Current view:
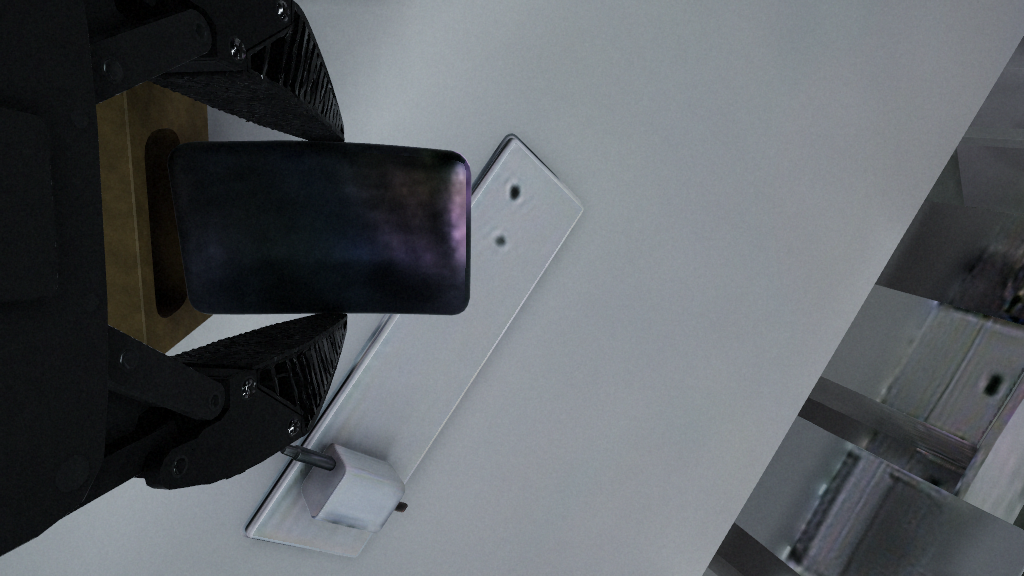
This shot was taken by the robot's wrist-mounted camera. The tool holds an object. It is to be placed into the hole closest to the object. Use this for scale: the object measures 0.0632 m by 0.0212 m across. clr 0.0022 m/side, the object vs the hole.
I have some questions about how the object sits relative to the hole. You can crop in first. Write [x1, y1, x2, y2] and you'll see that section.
[0, 0, 550, 550]
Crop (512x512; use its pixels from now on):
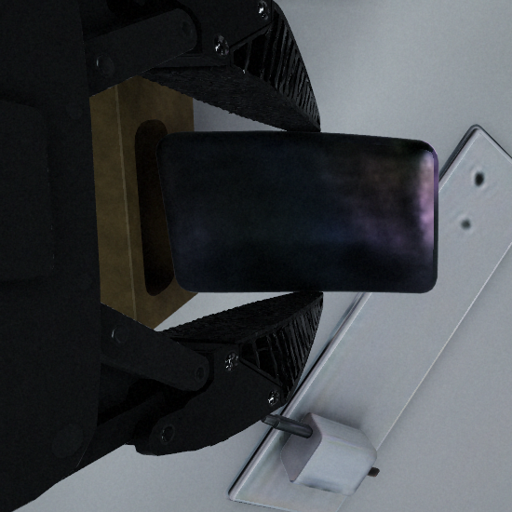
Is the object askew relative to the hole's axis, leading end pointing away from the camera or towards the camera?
away
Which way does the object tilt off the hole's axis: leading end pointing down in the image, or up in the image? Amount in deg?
4 deg down
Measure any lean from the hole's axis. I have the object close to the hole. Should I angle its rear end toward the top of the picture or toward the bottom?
Bottom
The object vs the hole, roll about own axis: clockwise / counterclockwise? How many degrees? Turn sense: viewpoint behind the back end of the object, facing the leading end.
1 deg clockwise
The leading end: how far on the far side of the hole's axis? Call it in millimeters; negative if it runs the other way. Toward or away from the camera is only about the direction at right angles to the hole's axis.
0.0
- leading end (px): (169, 211)
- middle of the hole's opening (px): (157, 209)
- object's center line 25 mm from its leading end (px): (235, 212)
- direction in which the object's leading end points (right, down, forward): [-1.00, -0.02, -0.07]
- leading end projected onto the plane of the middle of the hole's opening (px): (157, 210)
